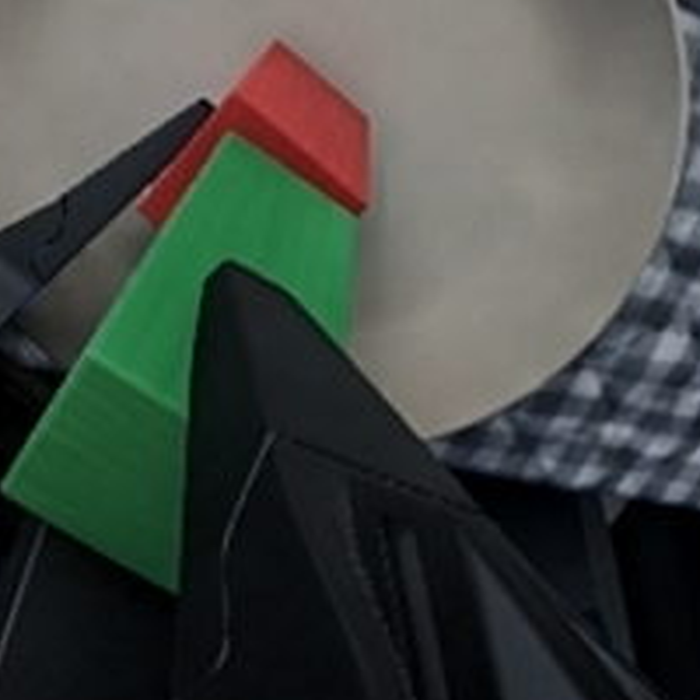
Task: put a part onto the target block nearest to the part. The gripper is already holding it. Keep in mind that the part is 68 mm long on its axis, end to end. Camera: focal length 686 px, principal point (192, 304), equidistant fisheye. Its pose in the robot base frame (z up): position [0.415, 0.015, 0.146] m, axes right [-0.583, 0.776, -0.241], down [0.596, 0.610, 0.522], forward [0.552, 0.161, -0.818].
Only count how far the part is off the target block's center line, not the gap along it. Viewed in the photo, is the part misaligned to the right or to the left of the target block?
Right
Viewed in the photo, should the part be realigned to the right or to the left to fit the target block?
Left
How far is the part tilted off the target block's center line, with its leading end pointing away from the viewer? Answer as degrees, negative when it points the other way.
0
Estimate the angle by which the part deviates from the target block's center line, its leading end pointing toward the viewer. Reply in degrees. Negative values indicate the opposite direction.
0
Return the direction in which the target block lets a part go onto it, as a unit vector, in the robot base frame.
[0.00, 0.00, -1.00]
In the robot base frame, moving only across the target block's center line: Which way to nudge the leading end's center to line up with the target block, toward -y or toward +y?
-y
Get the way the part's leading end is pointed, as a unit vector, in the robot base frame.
[0.01, 0.00, -1.00]
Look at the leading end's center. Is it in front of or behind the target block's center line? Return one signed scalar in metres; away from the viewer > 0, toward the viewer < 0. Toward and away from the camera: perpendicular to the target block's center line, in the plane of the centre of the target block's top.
0.003
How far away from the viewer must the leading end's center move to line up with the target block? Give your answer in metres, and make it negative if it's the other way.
-0.003
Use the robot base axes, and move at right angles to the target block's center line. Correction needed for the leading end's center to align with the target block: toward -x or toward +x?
-x
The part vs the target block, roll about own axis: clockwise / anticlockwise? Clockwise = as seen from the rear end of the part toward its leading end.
Anticlockwise
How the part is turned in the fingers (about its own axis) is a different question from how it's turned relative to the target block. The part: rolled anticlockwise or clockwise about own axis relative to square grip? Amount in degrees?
Anticlockwise, 7 degrees
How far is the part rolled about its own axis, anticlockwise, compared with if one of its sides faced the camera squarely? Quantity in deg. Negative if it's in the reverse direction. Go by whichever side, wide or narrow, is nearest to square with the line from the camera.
-15
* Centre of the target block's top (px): (248, 207)
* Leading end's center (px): (253, 228)
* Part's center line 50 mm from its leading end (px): (188, 398)
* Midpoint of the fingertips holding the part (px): (172, 362)
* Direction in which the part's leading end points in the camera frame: [0.24, -0.52, 0.82]
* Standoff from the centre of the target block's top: 0.001 m
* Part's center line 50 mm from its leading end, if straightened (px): (187, 399)
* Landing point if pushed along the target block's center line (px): (254, 226)
